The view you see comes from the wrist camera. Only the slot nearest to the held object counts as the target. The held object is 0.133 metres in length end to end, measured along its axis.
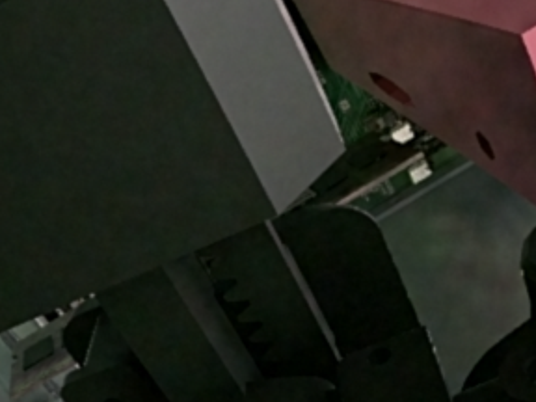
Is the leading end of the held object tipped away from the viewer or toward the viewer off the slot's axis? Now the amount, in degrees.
Away, 8°
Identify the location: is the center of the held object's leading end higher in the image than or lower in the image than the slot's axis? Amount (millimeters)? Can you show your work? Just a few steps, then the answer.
Leading end at [397, 142], slot at [389, 88]
Gap along the axis ≈ 7.3 mm
Pushed straight in, it lands at [417, 130]
Its miss has a component of 50.0 px toward the bottom of the picture
Scale that way ≈ 3.3 px/mm
Offset = 50.0 / 3.3 = 15.2 mm
Answer: Lower, 15.2 mm
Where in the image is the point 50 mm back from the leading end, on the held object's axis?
[254, 227]
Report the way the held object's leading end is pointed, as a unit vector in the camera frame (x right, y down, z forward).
[0.86, -0.51, 0.06]
